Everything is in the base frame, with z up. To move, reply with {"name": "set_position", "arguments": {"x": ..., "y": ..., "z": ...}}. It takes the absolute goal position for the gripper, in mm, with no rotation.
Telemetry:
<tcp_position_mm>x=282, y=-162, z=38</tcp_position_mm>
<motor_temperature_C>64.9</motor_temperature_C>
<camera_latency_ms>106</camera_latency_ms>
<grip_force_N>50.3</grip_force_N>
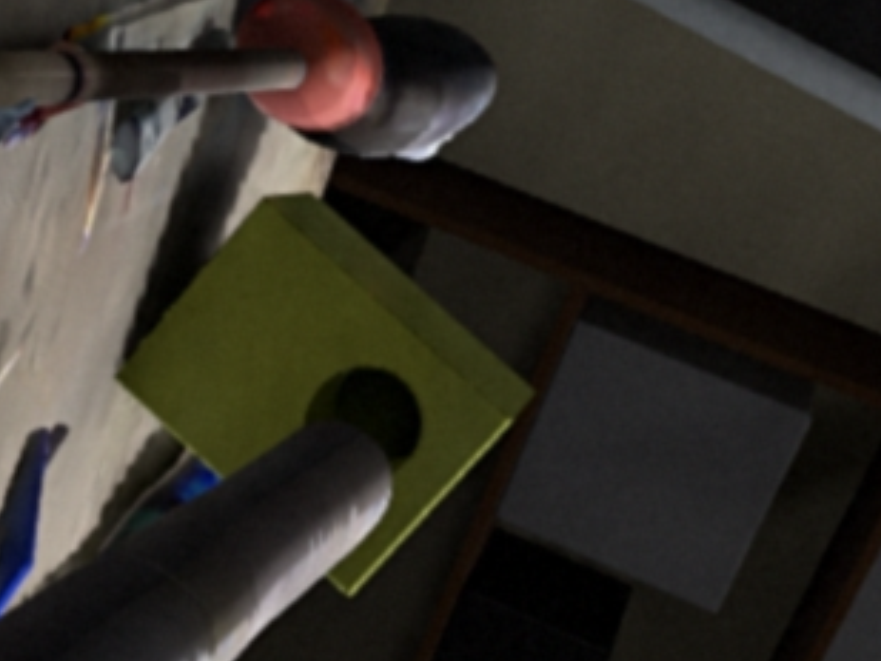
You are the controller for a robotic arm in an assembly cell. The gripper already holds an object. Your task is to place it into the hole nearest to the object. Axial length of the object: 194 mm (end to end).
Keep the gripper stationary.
{"name": "set_position", "arguments": {"x": 282, "y": -162, "z": 38}}
